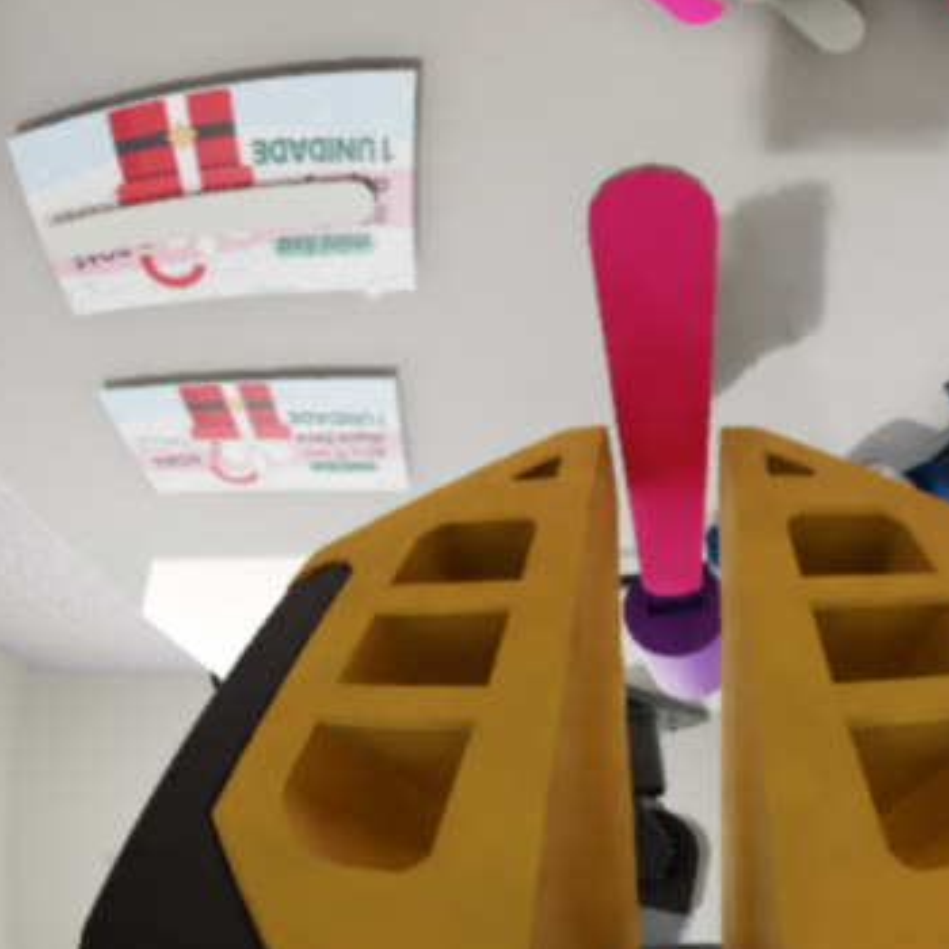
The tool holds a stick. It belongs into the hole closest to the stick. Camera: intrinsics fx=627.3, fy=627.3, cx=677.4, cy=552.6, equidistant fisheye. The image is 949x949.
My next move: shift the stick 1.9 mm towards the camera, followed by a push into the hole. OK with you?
Not yet. That move goes the wrong way. Swing the stick's back end 5 degrees left, pivoting on its leading end. Turn it 6 degrees counterclockwise, as seen from its back end. Shift the stick 1.9 mm away from the camera. Then guide it straight in.
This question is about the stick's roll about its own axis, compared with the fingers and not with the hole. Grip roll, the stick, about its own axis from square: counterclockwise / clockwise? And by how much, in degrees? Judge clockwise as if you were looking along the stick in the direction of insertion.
1 degree counterclockwise
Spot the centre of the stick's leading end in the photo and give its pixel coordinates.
[672, 593]
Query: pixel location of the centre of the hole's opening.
[674, 606]
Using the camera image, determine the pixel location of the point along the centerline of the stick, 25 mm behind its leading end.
[669, 528]
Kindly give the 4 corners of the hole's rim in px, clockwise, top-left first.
[644, 604], [703, 594], [705, 607], [646, 617]
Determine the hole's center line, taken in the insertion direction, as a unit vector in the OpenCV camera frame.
[0.11, 0.44, 0.89]
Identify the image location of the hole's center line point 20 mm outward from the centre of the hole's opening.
[661, 563]
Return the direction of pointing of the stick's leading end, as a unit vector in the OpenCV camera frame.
[0.01, 0.43, 0.90]
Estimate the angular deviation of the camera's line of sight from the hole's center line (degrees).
22
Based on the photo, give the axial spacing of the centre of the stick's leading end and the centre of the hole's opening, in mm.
10.9
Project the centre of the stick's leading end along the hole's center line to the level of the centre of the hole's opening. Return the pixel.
[679, 614]
